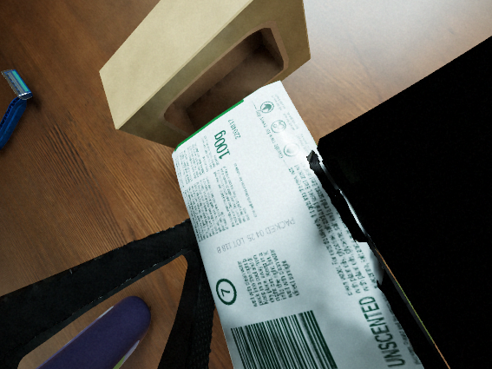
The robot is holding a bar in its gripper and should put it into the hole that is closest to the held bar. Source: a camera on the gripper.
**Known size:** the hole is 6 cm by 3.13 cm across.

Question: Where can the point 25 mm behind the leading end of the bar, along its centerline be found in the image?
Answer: x=251, y=177
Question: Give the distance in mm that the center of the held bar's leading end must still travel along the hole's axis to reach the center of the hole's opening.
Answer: 18 mm
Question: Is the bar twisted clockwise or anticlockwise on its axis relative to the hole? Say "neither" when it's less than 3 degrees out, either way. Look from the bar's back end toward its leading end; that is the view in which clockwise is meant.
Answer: neither
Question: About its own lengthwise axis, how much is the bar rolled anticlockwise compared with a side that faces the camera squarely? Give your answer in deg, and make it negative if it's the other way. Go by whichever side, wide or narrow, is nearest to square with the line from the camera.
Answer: 17
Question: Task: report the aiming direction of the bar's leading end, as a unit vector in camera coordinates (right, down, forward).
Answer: [-0.35, -0.87, 0.35]
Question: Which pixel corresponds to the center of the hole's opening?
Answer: x=223, y=91
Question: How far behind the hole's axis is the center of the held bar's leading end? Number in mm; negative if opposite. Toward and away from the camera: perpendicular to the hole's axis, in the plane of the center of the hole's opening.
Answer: 1
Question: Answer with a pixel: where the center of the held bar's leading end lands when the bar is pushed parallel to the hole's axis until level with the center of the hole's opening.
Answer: x=214, y=99
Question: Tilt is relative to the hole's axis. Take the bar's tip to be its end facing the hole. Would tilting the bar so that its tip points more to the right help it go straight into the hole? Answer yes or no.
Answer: no
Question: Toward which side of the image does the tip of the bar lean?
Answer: Right
